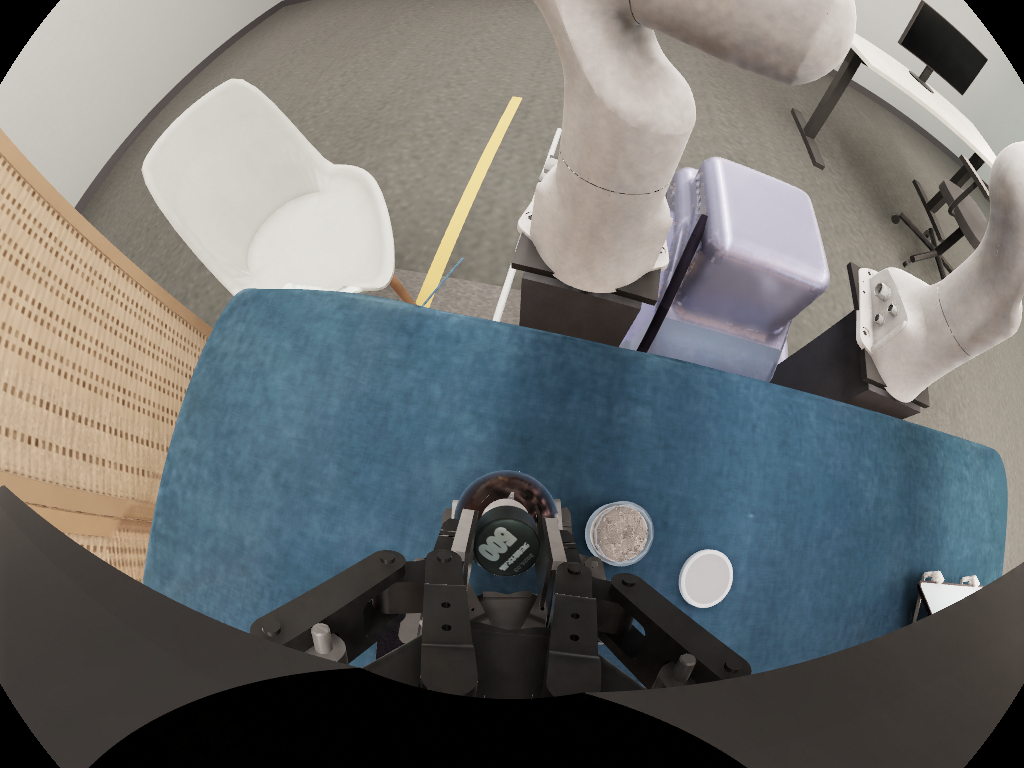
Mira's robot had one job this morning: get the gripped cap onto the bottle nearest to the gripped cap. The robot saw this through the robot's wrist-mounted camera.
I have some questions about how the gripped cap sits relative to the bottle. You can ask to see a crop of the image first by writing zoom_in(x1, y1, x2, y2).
zoom_in(440, 490, 580, 630)
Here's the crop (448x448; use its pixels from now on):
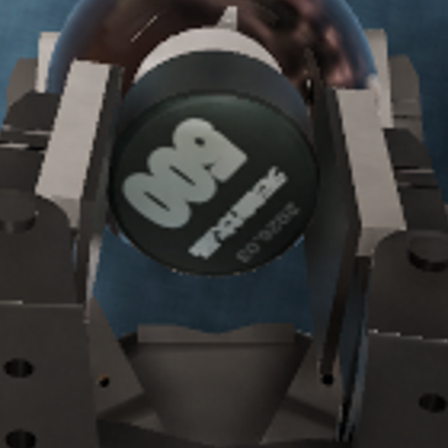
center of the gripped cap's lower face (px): (213, 139)
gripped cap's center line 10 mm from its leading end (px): (213, 171)
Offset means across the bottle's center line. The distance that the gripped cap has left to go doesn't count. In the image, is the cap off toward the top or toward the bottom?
Bottom
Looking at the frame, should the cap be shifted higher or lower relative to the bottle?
Higher
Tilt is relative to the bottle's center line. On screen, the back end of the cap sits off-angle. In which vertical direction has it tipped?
Down
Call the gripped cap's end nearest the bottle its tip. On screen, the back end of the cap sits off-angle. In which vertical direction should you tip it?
Up
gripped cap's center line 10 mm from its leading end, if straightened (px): (212, 142)
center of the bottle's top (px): (209, 107)
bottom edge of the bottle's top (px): (209, 187)
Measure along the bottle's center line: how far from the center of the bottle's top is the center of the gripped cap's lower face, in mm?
Hard to tell from nearly end-on: about 6 to 27 mm. A look from the side would help.
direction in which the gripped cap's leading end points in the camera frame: [-0.01, -0.08, 1.00]
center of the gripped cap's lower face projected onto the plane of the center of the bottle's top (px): (213, 137)
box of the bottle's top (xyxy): [129, 27, 290, 186]
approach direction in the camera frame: [-0.01, 0.32, 0.95]
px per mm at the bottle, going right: 6.7
